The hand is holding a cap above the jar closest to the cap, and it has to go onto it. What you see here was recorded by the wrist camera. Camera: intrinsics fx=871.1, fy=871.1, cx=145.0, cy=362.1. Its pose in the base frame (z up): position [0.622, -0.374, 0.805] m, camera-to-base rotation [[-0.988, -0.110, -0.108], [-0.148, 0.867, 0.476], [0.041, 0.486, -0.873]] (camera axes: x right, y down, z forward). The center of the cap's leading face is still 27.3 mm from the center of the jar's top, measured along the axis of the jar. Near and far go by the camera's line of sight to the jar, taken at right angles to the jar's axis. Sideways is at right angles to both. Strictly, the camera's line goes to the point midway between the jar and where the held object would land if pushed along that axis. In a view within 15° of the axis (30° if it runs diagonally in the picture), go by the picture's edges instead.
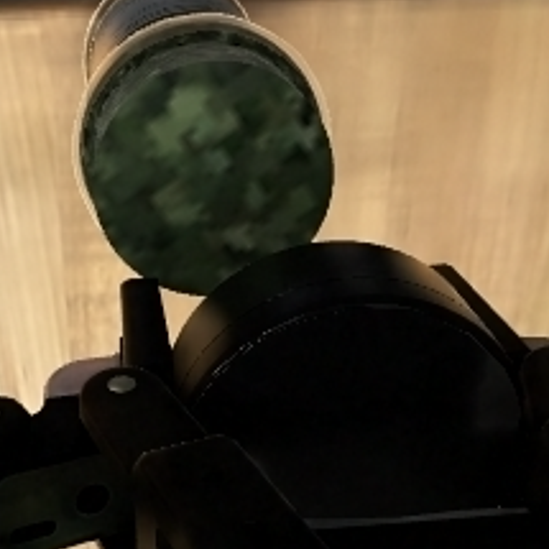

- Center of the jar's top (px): (213, 186)
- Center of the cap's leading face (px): (320, 388)
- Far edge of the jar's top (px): (254, 287)
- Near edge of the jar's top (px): (167, 70)
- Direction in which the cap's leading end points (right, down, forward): [-0.04, -0.49, 0.87]
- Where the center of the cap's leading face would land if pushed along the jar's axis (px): (288, 312)
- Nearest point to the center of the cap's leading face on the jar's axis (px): (234, 245)
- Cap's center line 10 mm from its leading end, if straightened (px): (335, 422)
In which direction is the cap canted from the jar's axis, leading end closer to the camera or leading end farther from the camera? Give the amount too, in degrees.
0°
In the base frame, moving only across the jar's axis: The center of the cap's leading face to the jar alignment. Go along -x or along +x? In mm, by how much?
18.3 mm +x
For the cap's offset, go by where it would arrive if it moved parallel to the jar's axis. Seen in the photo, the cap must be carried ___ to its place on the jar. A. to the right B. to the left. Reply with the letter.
B
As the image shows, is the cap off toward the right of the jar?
Yes
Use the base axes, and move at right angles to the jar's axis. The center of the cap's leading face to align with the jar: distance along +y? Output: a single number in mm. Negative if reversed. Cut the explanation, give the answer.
-21.8
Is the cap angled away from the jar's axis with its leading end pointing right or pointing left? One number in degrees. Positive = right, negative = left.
0
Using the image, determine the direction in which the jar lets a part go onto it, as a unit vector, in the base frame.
[0.00, 0.00, -1.00]
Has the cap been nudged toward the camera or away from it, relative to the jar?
Away from it
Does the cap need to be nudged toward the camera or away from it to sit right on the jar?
Toward it
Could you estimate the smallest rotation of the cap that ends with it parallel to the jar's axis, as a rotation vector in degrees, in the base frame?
[0, 0, 0]
